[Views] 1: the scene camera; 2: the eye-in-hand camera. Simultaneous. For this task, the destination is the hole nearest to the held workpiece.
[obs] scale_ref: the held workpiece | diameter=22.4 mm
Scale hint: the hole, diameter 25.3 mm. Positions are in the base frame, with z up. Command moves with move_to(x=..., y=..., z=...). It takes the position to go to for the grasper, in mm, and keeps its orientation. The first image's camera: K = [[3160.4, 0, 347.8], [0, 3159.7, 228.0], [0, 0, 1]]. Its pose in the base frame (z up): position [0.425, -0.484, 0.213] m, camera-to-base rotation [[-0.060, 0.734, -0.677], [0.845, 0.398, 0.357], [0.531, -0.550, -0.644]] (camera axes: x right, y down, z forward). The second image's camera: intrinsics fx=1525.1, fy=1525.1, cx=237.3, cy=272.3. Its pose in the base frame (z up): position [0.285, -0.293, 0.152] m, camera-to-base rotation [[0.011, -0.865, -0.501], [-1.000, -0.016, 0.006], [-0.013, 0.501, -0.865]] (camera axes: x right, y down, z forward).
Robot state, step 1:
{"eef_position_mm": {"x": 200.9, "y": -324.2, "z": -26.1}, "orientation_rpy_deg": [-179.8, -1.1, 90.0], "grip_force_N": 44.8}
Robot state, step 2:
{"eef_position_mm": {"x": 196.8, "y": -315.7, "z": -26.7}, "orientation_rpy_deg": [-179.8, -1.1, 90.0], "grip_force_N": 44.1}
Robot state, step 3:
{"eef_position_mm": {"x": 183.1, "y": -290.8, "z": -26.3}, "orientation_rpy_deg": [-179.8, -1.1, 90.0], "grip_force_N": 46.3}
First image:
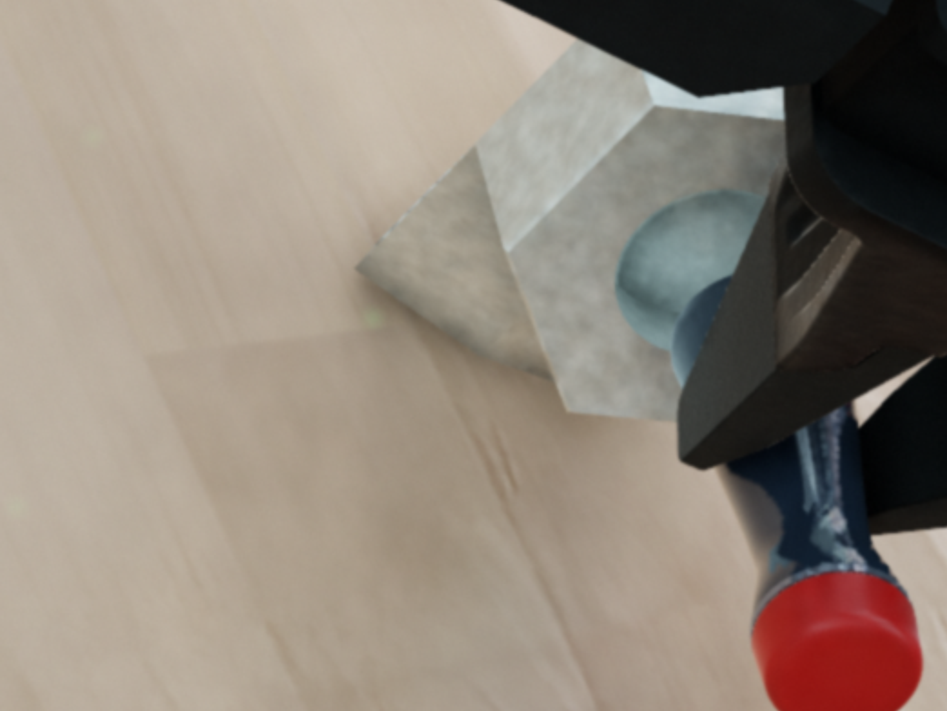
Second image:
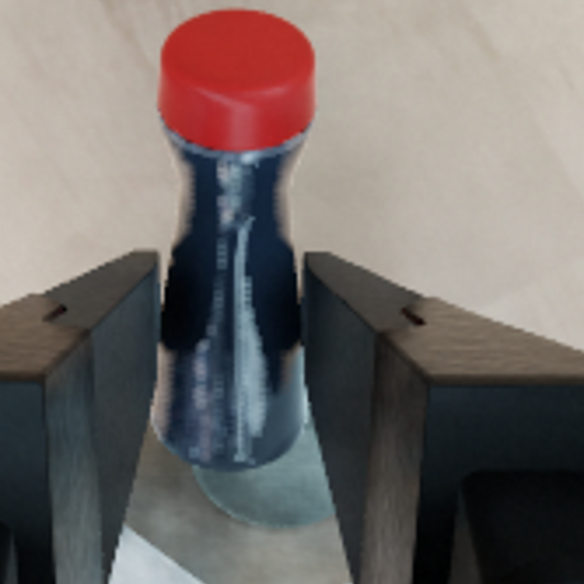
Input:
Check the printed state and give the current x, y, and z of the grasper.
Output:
{"x": 183.1, "y": -290.8, "z": -26.3}
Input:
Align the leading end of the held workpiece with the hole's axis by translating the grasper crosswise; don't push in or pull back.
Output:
move_to(x=182.3, y=-298.1, z=-23.8)
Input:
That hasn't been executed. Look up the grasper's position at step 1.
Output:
{"x": 200.9, "y": -324.2, "z": -26.1}
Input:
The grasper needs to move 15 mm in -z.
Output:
move_to(x=183.1, y=-290.8, z=-41.3)
